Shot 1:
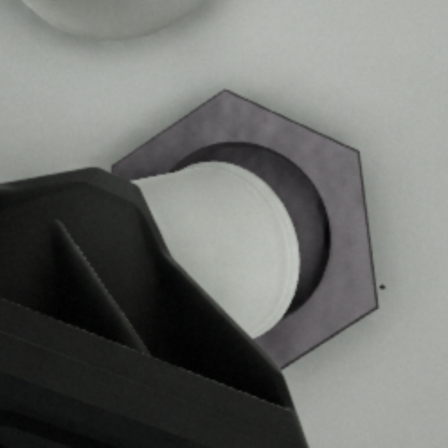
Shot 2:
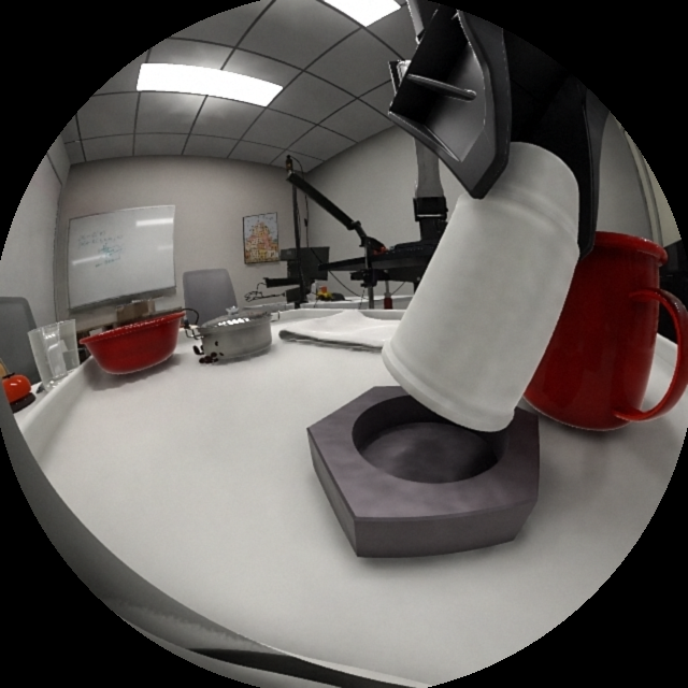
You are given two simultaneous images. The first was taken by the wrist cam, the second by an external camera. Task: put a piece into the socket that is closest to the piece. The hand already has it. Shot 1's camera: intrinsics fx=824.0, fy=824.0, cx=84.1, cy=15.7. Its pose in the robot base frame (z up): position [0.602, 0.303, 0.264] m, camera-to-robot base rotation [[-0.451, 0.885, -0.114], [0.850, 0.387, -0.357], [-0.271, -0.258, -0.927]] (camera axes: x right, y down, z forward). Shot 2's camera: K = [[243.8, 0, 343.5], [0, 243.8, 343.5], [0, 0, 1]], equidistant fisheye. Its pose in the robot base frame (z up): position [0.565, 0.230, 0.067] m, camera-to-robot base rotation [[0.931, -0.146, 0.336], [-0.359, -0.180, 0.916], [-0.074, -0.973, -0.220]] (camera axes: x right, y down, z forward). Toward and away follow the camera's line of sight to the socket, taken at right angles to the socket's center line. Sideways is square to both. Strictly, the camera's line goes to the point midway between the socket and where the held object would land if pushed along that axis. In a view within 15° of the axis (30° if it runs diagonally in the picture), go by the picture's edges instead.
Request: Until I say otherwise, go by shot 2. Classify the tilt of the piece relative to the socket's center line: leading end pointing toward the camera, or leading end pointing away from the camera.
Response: away

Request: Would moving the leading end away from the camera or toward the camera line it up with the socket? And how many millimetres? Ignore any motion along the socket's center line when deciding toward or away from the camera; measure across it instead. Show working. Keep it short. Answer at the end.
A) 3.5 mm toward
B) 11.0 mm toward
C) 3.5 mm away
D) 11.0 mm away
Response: Leading end at (449, 380), socket at (431, 426)
Gap along the axis ≈ 14.9 mm
Pushed straight in, it lands at (445, 422)
Its miss has a component of 5.6 px away from the camera
Scale that way ≈ 1.62 px/mm
Offset = 5.6 / 1.62 = 3.5 mm
Answer: A

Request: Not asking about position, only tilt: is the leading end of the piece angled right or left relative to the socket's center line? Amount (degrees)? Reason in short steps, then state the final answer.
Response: Leading end at (449, 380)
50 mm back along its center line: (519, 225)
If it were straight, that would be at (443, 210)
The difference has a component of 73.0 px right
At about 3.39 px/mm, that's 73.0 / 3.39 = 21.5 mm
Its rear end leans asin(21.5 / 50) = 25° that way, so its leading end points left
Answer: left, 25°
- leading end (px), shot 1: (219, 249)
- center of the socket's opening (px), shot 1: (236, 232)
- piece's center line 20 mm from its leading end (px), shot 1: (176, 258)
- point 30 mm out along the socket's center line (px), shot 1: (223, 230)
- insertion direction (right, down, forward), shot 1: [0.27, 0.26, 0.93]
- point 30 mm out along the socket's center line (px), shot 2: (436, 333)
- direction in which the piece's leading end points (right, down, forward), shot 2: [-0.32, 0.86, 0.40]
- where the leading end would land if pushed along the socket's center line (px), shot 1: (226, 249)

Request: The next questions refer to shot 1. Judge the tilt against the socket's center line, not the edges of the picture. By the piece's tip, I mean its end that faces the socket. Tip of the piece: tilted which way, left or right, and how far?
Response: 25° to the right

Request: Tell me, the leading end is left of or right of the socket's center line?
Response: left

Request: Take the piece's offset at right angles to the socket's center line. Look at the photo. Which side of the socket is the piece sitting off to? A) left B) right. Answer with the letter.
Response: A

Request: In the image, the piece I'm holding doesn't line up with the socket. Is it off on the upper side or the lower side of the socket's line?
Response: lower

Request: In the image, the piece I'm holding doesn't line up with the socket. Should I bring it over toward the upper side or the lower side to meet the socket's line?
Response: upper
